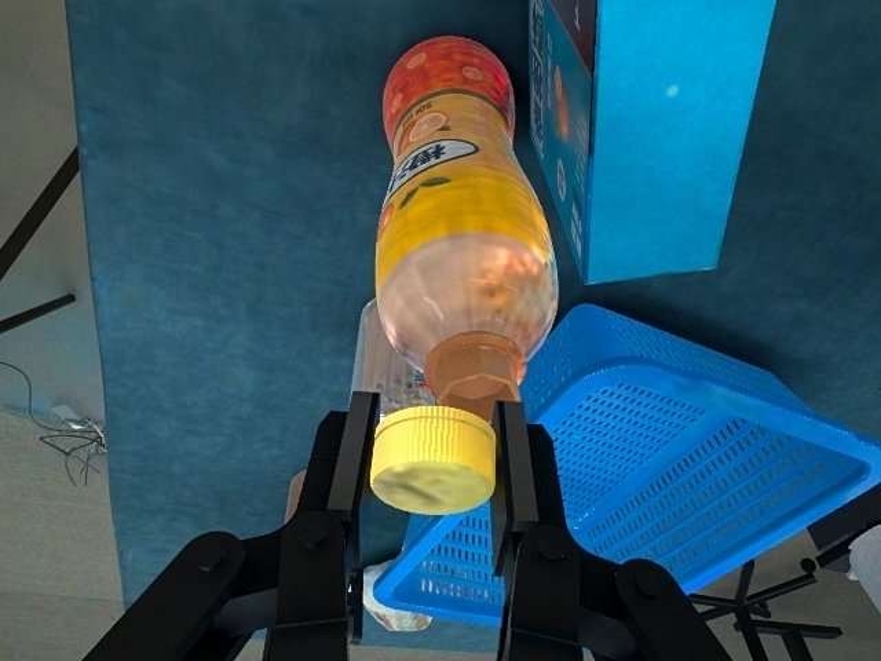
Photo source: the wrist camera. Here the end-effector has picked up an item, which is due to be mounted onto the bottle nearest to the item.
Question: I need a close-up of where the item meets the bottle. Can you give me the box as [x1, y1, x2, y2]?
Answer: [260, 300, 550, 590]
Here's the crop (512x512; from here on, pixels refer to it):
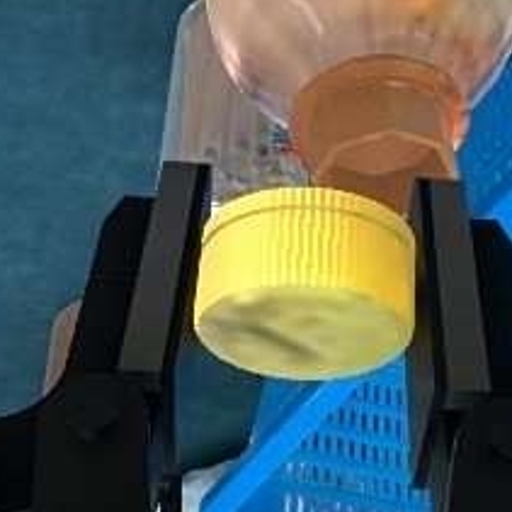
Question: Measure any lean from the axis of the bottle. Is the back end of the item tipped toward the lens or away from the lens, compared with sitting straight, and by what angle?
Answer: Away from the lens, 6°
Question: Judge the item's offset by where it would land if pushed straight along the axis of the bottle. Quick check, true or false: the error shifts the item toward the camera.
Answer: True
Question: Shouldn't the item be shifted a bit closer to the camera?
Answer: No
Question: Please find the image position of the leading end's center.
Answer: (308, 245)
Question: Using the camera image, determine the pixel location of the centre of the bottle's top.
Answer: (384, 180)
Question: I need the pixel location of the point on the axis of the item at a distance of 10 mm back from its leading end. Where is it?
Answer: (305, 309)
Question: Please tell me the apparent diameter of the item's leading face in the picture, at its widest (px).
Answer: 214 px
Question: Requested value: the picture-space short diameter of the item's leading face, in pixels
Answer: 109 px
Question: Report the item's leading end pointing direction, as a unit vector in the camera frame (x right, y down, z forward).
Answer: [0.03, -0.76, 0.64]
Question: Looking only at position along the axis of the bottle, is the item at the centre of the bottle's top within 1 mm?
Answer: No
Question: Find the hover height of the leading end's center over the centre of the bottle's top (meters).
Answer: 0.023 m
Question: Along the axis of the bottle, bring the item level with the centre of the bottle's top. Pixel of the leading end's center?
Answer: (301, 125)
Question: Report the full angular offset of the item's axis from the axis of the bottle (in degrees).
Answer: 8°
